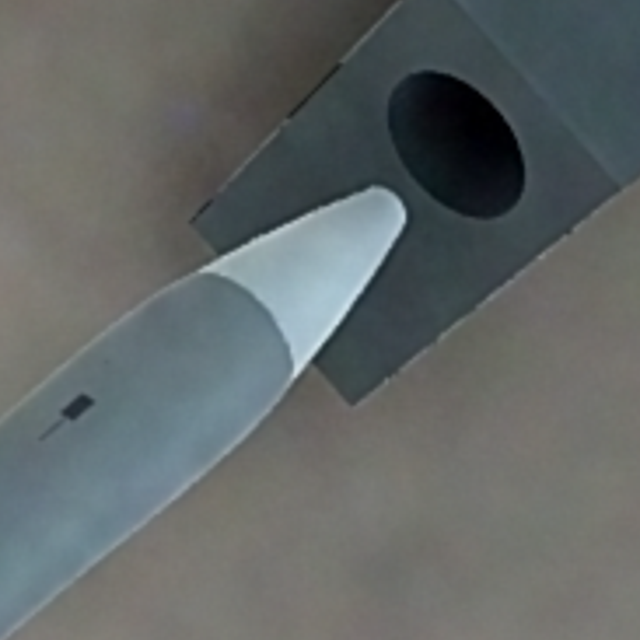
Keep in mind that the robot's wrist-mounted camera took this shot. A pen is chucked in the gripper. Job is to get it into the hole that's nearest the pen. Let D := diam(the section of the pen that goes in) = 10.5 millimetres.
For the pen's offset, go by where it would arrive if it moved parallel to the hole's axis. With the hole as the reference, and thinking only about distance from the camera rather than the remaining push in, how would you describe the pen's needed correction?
Closer to the camera
